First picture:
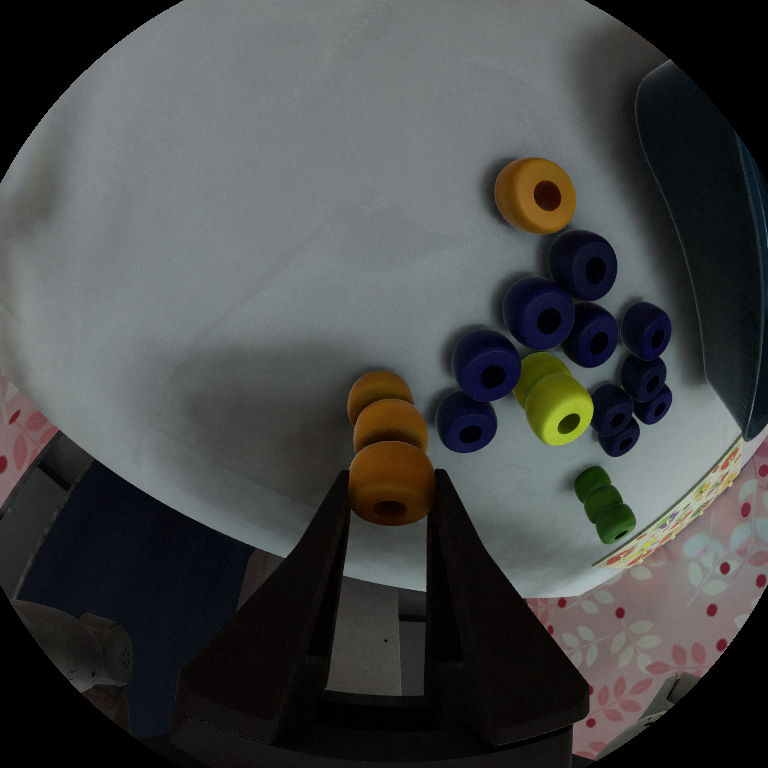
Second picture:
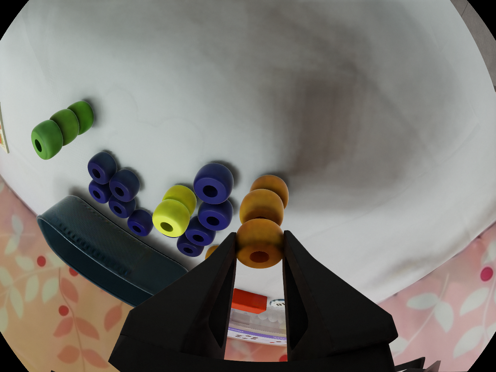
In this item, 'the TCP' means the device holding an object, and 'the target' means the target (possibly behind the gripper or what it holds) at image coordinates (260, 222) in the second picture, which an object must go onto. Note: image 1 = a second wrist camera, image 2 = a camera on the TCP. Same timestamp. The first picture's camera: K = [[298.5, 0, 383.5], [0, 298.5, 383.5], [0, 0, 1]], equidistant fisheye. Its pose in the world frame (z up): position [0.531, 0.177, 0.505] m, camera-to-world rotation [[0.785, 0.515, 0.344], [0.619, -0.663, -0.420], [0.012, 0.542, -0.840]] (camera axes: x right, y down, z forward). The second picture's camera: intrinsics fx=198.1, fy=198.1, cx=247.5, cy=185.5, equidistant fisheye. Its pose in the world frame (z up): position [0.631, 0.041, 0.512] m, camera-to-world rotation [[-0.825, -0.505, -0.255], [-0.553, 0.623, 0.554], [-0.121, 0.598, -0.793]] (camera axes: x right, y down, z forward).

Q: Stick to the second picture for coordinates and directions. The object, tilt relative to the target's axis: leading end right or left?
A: left

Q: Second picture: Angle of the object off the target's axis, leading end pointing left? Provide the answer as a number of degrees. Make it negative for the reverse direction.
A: +4

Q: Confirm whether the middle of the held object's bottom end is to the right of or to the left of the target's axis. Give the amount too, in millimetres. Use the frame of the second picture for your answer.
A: 0 mm

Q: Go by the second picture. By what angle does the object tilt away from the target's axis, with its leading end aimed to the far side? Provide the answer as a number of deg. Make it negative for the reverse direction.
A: +4

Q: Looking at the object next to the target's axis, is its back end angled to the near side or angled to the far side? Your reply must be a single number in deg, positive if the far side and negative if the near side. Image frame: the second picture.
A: -4
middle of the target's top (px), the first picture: (391, 454)
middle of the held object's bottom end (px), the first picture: (392, 463)
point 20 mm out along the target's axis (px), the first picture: (393, 499)
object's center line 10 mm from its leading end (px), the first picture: (391, 487)
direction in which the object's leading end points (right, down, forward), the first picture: [0.06, -0.59, 0.80]
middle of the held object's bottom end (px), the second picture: (260, 232)
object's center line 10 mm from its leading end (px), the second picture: (259, 245)
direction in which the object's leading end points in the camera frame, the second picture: [0.06, -0.55, 0.84]
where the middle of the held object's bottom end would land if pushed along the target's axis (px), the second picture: (260, 224)
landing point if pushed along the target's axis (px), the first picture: (391, 450)

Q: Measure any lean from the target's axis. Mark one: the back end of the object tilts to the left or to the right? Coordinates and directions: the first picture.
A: left

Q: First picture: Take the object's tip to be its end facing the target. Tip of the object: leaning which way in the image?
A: Right
